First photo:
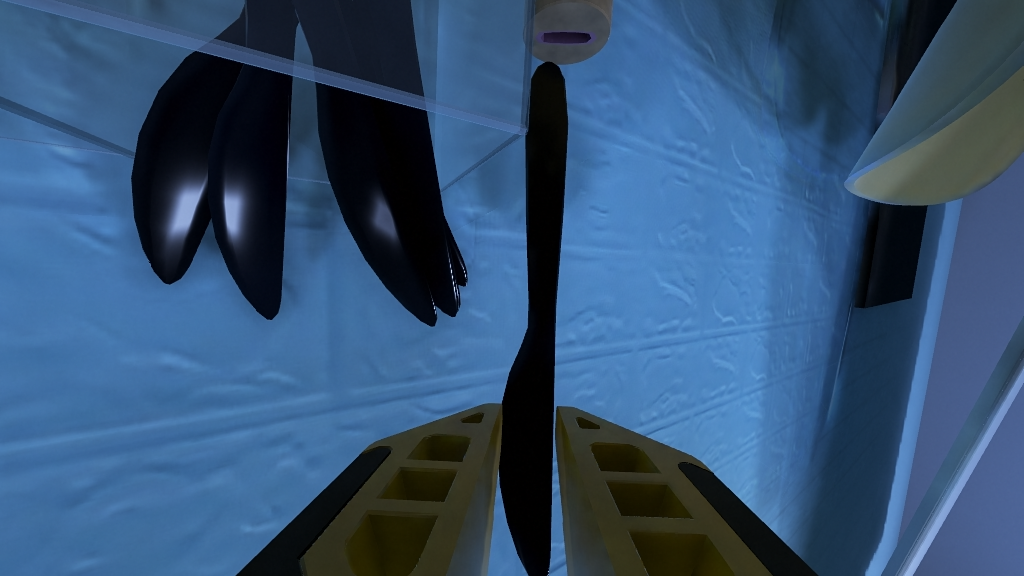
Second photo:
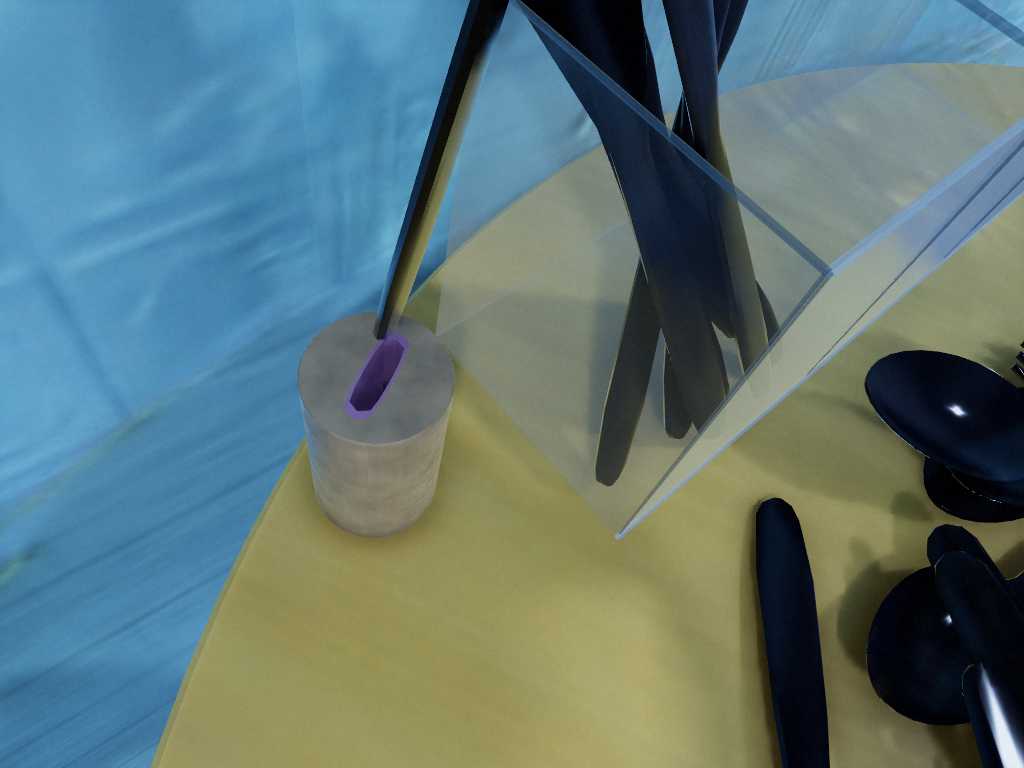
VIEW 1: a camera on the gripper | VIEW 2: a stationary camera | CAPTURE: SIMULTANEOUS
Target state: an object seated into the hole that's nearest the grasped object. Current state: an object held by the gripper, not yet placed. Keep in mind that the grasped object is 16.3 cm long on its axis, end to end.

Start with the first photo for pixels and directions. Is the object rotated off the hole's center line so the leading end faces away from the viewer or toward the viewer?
away
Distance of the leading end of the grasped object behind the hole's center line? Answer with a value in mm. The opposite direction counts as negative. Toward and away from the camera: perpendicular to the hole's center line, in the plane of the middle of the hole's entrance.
0.5
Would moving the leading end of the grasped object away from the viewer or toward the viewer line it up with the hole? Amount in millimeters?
0.5 mm toward
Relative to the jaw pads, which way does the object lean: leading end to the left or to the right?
right
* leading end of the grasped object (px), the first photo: [548, 64]
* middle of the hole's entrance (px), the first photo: [565, 37]
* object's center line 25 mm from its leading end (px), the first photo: [544, 138]
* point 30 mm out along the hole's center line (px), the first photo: [560, 135]
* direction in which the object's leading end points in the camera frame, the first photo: [0.06, -1.00, 0.05]
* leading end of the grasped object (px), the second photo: [386, 328]
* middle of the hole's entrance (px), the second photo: [377, 374]
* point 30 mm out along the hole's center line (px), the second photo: [379, 271]
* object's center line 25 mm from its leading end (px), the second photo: [413, 244]
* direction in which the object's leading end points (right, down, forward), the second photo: [-0.30, 0.43, 0.85]
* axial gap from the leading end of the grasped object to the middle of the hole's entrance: 7.7 mm
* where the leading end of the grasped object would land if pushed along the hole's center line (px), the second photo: [385, 351]
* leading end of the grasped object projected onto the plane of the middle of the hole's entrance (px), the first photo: [549, 39]
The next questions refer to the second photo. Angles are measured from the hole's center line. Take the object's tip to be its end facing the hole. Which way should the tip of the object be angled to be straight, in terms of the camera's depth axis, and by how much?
Toward the camera, 3°
